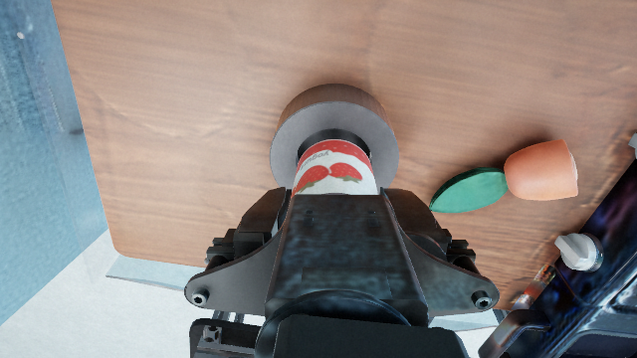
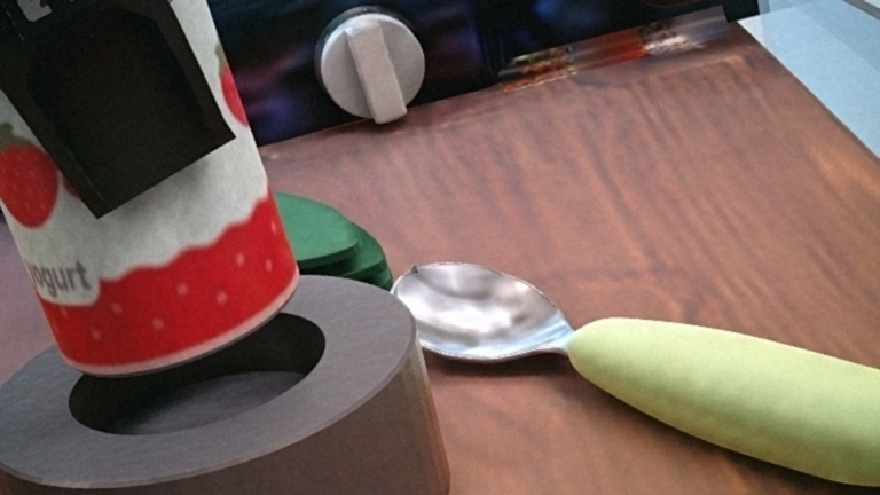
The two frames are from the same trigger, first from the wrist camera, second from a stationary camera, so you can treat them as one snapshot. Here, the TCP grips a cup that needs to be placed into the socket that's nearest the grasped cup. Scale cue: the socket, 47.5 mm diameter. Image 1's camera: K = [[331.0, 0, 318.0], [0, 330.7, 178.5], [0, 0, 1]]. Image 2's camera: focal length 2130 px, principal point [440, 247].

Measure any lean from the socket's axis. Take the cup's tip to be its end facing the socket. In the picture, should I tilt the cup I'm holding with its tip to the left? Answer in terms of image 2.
Yes
